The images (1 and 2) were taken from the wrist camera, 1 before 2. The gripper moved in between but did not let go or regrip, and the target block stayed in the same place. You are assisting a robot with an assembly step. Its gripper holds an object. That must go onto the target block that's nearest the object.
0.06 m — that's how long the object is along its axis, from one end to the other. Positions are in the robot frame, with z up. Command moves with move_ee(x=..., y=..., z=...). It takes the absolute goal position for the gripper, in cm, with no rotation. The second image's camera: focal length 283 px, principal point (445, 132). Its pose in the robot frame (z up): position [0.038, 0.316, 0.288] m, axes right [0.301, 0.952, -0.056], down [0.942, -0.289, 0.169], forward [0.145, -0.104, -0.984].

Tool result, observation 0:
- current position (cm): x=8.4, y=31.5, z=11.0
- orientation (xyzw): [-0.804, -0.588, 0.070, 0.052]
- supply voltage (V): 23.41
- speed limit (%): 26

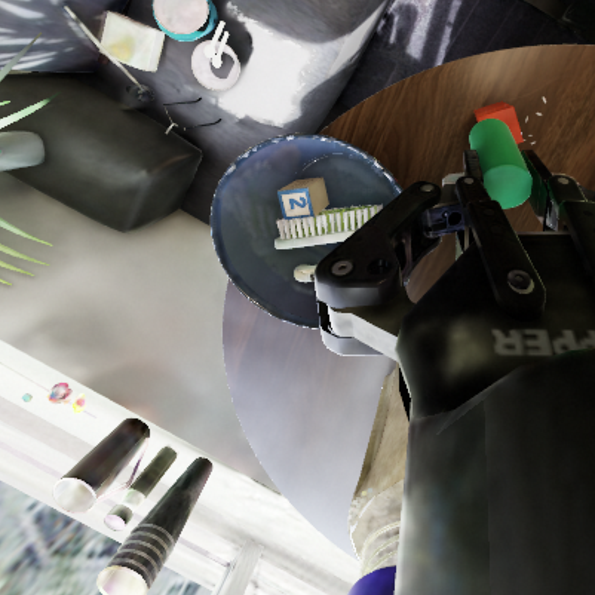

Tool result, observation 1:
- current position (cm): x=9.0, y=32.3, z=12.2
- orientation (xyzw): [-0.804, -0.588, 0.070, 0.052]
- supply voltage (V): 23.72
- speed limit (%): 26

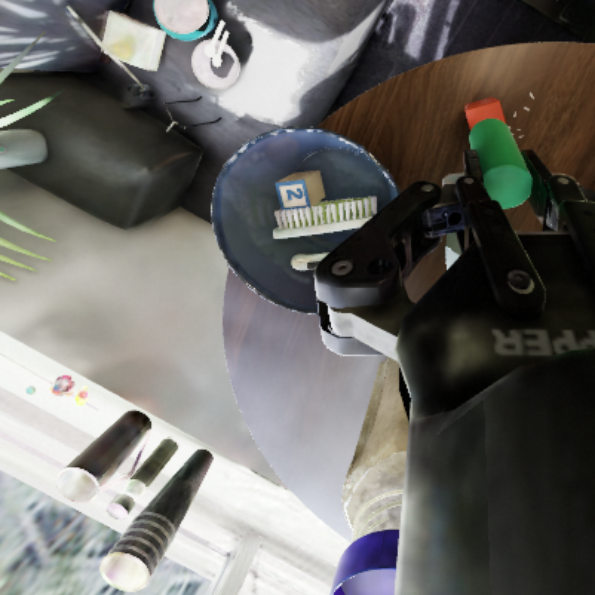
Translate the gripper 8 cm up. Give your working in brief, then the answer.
Now at x=9.0, y=32.3, z=12.2
Move by x=0.0, y=0.0, z=8.0
x: 9.0 + 0.0 = 9.0
y: 32.3 + 0.0 = 32.3
z: 12.2 + 8.0 = 20.2
So: move_ee(x=9.0, y=32.3, z=20.2)

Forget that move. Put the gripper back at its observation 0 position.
move_ee(x=8.4, y=31.5, z=11.0)

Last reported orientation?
[-0.804, -0.588, 0.070, 0.052]
